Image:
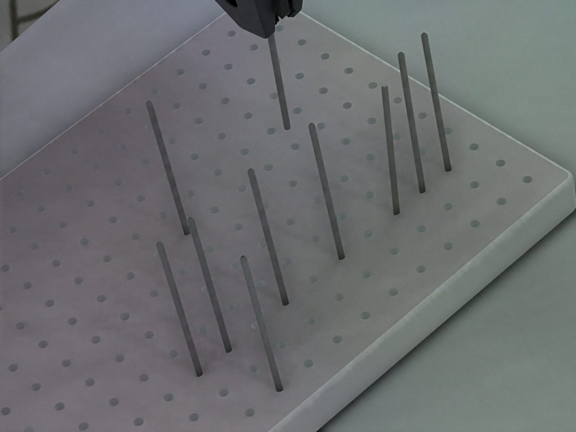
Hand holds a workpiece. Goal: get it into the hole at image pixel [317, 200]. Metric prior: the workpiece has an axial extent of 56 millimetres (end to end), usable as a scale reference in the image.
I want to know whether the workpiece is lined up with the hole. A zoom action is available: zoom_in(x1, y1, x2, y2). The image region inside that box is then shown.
zoom_in(150, 0, 460, 310)
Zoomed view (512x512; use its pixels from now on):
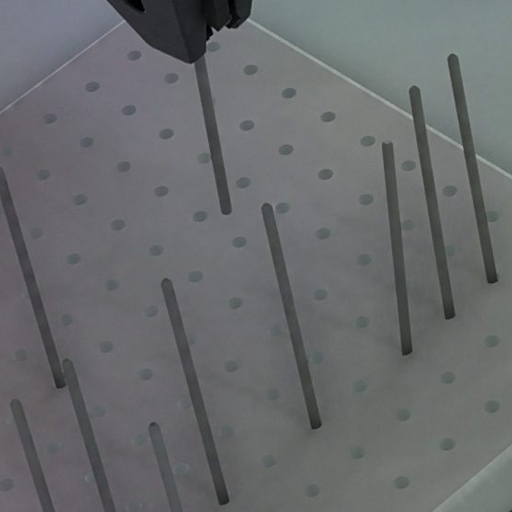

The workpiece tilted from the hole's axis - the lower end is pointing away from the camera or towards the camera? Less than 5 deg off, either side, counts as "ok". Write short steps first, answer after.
Lower end at (227, 212)
30 mm back along its center line: (206, 100)
If it were straight, that would be at (191, 64)
The difference has a component of 33.2 px towards the camera
At about 4.48 px/mm, that's 33.2 / 4.48 = 7.4 mm
Its back end leans asin(7.4 / 30) = 14° that way, so its lower end points away from the camera
Answer: away

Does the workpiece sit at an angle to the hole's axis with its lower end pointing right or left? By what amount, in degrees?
2 deg left

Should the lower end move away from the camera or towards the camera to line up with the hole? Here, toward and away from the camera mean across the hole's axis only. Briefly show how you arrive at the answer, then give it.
Lower end at (227, 212), hole at (276, 330)
Gap along the axis ≈ 32.7 mm
Pushed straight in, it lands at (262, 361)
Its miss has a component of 27.0 px towards the camera
Scale that way ≈ 4.44 px/mm
Offset = 27.0 / 4.44 = 6.1 mm
Answer: away
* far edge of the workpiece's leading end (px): (225, 207)
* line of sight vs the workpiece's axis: 33 deg
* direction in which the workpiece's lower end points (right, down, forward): [0.10, 0.51, 0.86]
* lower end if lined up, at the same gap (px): (241, 181)
